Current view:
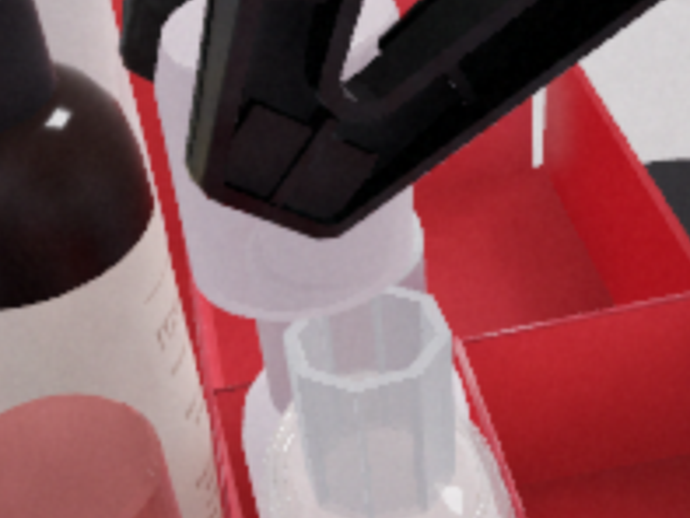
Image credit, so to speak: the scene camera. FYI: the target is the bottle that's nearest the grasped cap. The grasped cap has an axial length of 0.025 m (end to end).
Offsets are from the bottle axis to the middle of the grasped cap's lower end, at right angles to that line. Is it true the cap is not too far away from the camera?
No

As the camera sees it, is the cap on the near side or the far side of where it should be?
the far side

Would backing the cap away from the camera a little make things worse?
Yes

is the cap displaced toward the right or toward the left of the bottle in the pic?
toward the left

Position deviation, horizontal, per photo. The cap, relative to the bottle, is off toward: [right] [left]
Left

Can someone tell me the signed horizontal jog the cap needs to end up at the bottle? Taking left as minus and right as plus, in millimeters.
+5.3 mm

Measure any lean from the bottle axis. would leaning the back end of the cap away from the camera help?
no
